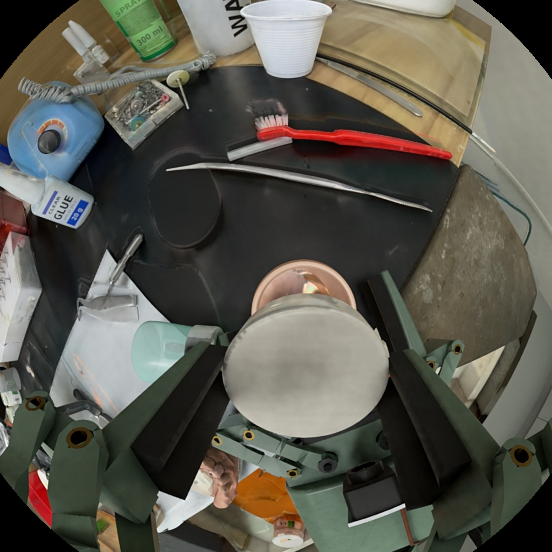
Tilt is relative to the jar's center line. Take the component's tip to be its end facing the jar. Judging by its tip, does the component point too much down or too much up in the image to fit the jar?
up
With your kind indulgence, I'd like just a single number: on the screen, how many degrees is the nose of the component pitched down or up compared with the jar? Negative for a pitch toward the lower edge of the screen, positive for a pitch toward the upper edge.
+19°
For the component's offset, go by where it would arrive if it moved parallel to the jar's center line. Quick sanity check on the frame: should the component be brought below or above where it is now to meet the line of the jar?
Above
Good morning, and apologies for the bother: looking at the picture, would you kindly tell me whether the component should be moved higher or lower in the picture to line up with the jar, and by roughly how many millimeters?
Higher, by 17.4 mm
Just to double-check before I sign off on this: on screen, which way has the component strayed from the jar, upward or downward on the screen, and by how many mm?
Downward, 17.4 mm
